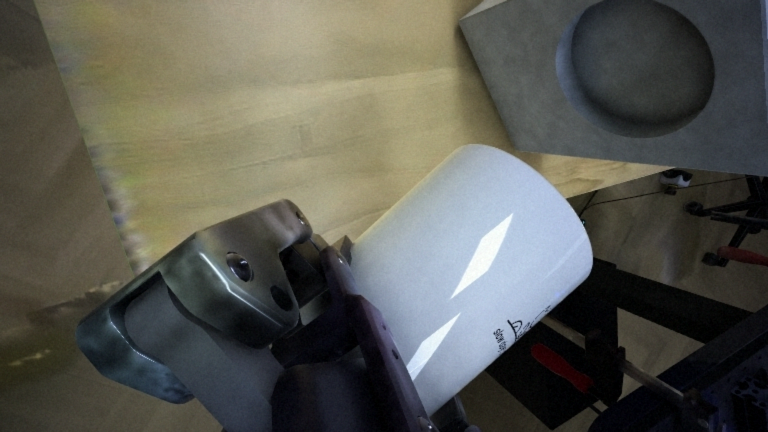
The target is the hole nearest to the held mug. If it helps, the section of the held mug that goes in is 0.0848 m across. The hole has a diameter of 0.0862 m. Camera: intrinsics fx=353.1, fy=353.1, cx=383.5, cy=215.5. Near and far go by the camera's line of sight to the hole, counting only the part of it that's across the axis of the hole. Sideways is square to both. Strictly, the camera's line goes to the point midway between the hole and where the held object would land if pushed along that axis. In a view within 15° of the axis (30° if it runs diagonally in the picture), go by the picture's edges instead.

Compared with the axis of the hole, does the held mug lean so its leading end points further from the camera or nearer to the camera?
further
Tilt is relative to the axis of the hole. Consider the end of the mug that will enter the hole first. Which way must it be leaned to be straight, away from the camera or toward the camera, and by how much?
Toward the camera, 3°
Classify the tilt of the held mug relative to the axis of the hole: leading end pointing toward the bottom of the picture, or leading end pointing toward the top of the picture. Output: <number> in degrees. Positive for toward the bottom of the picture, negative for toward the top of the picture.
1
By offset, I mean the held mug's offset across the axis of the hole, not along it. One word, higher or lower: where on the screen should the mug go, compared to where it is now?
higher
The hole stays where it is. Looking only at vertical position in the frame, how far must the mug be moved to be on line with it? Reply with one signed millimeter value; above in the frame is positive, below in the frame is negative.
+14.1 mm
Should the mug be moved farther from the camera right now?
Yes
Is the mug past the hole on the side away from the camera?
No
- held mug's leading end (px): (510, 216)
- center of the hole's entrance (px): (622, 75)
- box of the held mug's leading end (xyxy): [449, 142, 594, 283]
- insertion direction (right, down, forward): [0.75, -0.64, 0.17]
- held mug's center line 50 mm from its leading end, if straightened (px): (436, 285)
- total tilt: 4 degrees
